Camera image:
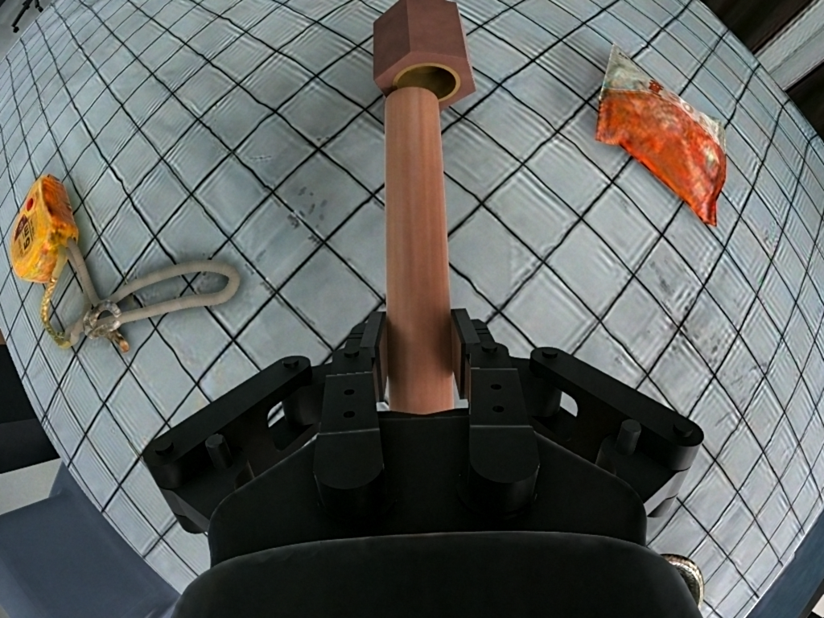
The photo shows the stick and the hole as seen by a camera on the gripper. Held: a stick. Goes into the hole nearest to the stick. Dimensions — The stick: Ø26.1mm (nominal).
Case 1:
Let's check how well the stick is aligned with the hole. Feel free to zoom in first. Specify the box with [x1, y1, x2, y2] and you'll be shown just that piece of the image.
[280, 10, 560, 290]
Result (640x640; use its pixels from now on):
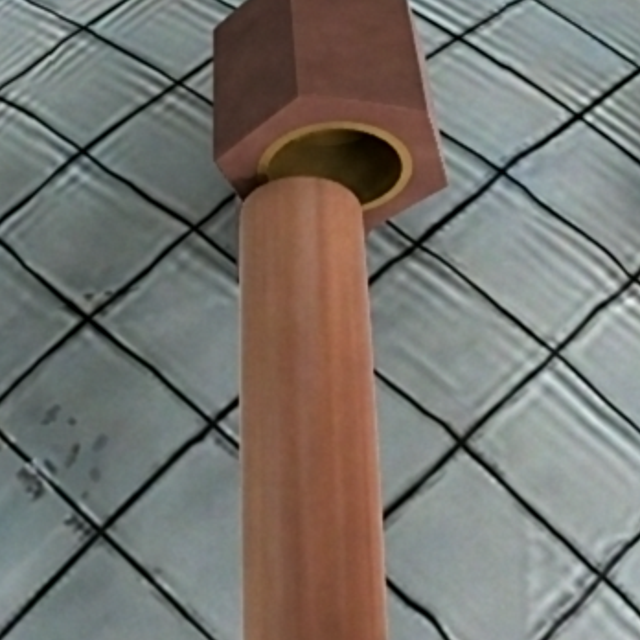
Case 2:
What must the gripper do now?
Shift the stick 7.9 mm right and 7.0 mm towards the camera. Then slide it straight in.
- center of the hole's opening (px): (334,171)
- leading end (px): (300,210)
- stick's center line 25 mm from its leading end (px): (304,304)
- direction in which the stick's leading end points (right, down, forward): [-0.03, -0.99, 0.12]
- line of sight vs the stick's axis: 51.3 deg
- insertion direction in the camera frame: [-0.05, -0.99, 0.09]
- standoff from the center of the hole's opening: 5.0 mm
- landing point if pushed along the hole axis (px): (299,193)
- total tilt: 2.2 deg
